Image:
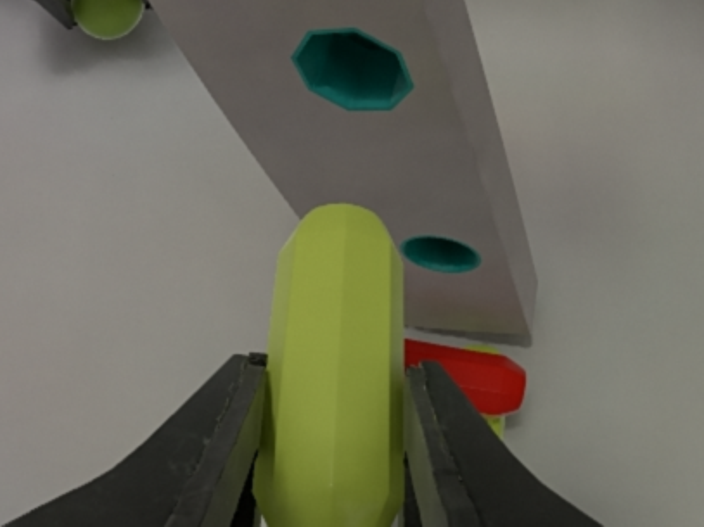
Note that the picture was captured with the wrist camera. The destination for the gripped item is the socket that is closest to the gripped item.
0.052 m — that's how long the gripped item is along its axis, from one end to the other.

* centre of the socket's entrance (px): (351, 72)
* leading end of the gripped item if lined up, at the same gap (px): (311, 186)

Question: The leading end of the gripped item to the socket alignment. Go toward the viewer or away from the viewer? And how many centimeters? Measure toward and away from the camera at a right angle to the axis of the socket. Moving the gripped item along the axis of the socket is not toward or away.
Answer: toward, 0.91 cm

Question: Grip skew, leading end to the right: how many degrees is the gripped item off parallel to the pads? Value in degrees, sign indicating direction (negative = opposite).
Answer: 0.0
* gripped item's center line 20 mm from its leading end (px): (336, 333)
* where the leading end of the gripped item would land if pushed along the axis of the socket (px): (377, 113)

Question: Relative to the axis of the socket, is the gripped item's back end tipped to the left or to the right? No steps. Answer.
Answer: right

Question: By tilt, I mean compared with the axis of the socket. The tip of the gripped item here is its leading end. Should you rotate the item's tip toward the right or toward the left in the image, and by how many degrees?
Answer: Toward the right, 11.0°

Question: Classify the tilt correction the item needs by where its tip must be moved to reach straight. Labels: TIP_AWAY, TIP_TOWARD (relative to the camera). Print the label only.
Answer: TIP_TOWARD

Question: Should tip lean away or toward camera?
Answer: toward

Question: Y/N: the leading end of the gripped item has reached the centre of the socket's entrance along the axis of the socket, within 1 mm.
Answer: no

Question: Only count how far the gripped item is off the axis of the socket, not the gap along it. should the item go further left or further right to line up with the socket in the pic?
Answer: further left

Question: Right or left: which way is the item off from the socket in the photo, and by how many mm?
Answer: Right, 6.7 mm
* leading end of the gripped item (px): (343, 223)
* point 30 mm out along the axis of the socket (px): (299, 218)
